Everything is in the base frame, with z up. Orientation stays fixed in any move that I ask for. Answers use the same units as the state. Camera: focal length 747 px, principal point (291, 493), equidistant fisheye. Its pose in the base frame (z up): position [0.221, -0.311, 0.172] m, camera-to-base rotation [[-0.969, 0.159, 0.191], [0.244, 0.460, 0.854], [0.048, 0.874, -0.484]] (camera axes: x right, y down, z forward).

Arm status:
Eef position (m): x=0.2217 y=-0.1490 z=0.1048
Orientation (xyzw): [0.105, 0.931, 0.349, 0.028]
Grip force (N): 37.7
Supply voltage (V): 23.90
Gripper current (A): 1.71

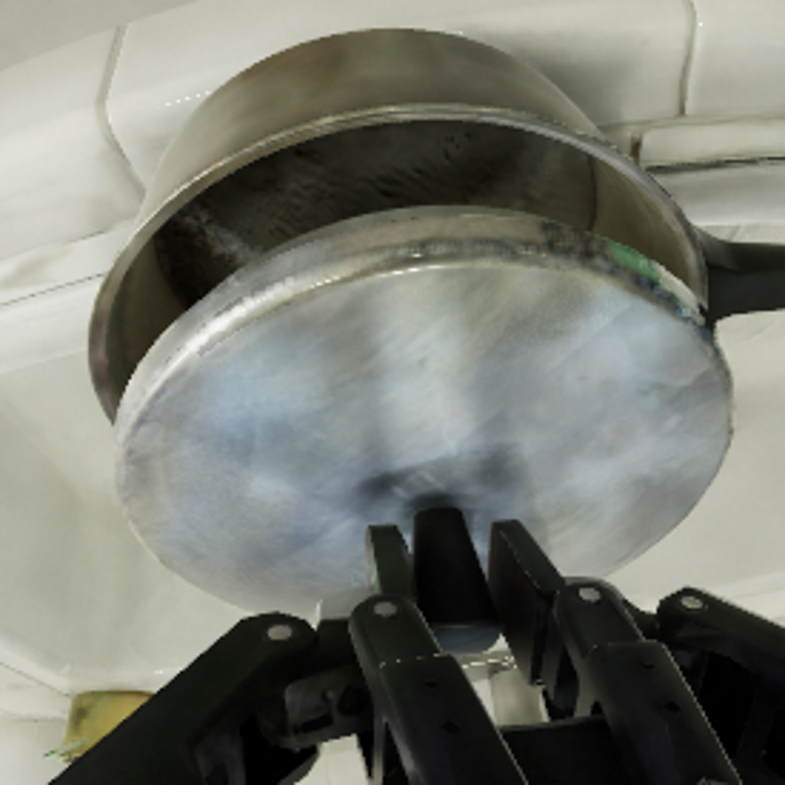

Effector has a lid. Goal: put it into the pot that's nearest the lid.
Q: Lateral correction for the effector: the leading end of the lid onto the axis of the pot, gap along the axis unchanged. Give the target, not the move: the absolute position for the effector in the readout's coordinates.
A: x=0.2233 y=-0.1613 z=0.1048

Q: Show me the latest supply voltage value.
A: 23.90 V

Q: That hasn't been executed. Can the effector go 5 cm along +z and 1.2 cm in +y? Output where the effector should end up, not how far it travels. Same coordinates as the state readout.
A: x=0.2217 y=-0.1370 z=0.1548
